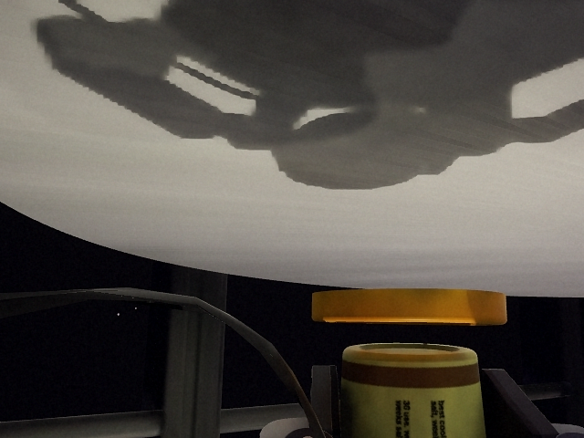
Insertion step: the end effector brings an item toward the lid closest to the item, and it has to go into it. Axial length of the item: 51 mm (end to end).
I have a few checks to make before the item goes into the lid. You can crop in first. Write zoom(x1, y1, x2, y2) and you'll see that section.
zoom(260, 148, 550, 438)
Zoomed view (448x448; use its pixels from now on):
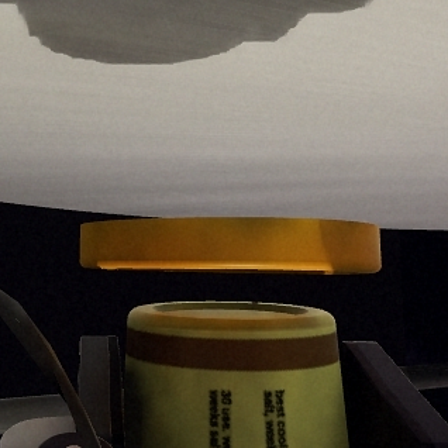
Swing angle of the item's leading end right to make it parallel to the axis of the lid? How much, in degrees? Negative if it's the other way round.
1
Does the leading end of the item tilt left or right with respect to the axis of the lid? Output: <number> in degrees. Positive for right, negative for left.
-1
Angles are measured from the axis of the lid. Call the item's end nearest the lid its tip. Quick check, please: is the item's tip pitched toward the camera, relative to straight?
Yes
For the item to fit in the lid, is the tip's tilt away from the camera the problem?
No
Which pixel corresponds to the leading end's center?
(228, 308)
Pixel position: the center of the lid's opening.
(225, 269)
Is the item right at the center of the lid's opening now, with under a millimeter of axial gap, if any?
No
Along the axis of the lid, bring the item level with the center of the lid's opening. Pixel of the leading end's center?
(227, 271)
